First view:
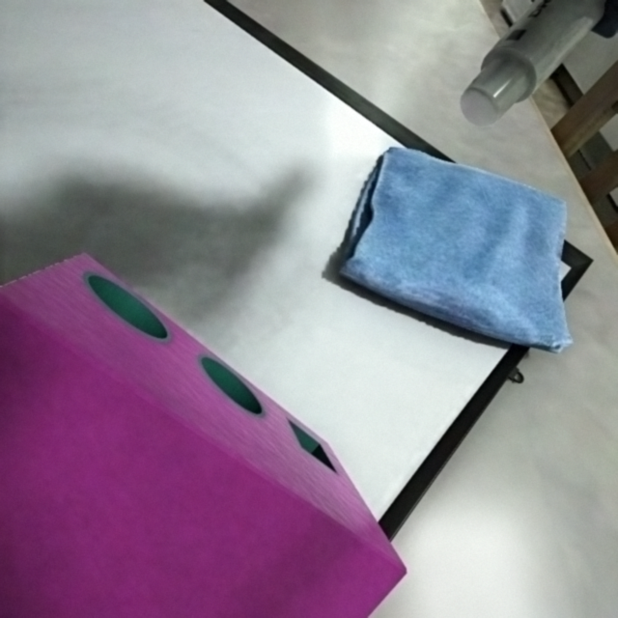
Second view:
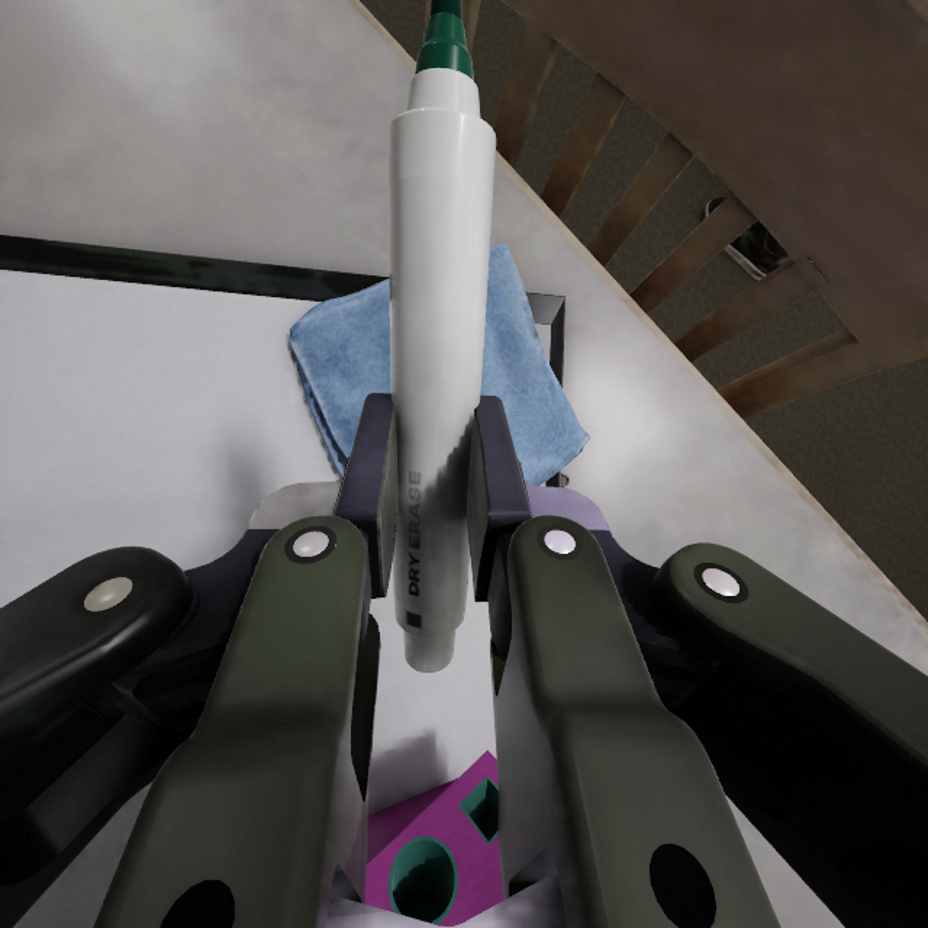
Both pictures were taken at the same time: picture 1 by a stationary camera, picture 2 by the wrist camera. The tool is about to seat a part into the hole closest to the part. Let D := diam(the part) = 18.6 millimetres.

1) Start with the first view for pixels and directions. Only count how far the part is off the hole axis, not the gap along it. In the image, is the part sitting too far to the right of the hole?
No

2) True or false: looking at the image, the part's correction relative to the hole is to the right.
True

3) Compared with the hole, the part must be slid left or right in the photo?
Right
